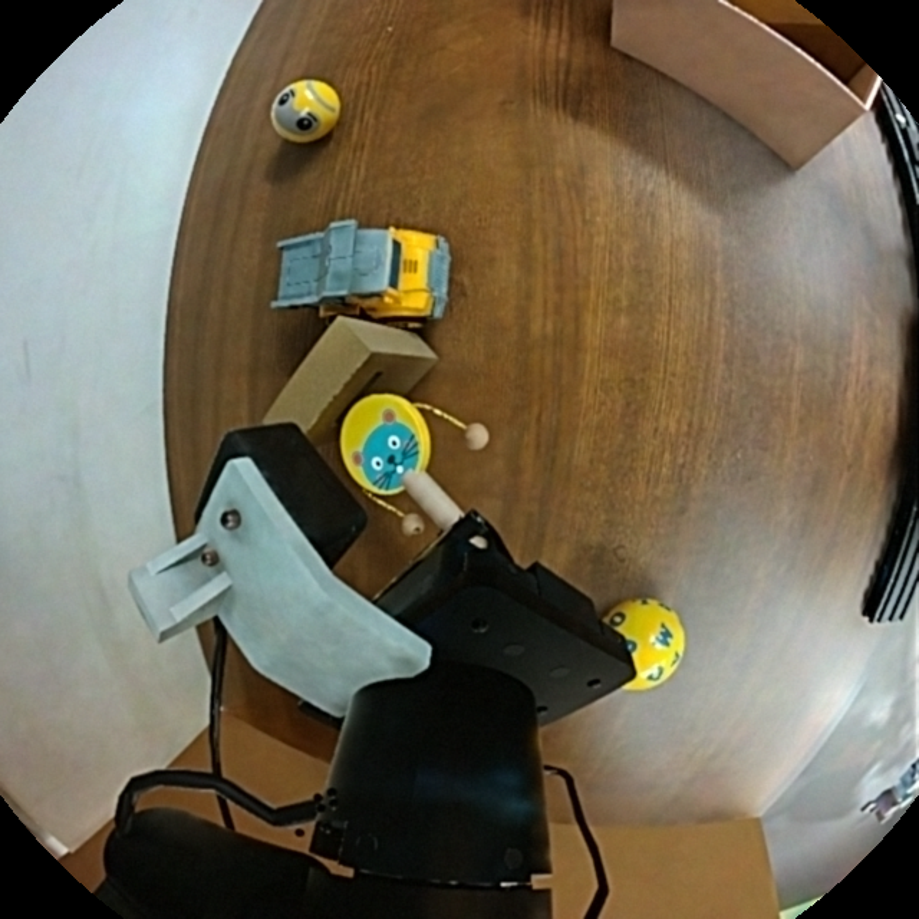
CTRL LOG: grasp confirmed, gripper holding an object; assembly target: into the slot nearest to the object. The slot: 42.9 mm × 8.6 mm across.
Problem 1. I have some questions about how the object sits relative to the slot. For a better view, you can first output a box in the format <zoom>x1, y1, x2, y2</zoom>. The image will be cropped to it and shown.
<zoom>280, 360, 490, 570</zoom>
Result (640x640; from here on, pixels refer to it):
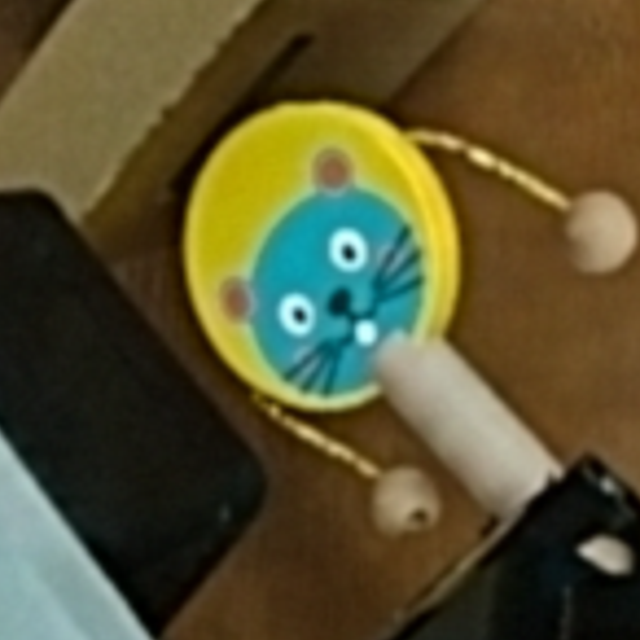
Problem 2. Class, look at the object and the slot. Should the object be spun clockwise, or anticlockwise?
clockwise
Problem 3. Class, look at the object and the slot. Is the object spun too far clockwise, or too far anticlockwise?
anticlockwise
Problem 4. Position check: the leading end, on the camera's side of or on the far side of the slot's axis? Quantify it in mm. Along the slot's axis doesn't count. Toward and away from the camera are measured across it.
Can't tell exactly from this view: probably between 8.0 mm to the camera's side and 3.0 mm to the far side. I'd look again from closer, or from another side.
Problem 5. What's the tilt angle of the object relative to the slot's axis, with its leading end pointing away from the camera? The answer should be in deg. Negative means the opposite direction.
7.7
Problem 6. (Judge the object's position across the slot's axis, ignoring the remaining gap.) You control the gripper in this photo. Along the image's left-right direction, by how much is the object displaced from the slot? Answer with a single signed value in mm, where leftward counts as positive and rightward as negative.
+5.0 mm
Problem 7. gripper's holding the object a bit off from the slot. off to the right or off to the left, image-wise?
to the left
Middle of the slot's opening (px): (232, 120)
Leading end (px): (223, 154)
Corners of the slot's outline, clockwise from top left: (295, 34), (317, 34), (177, 198), (151, 204)
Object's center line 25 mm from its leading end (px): (312, 253)
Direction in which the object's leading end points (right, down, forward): [-0.68, -0.71, 0.16]
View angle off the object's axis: 64.9°
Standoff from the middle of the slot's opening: 4.5 mm
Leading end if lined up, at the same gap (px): (247, 138)
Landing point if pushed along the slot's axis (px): (208, 136)
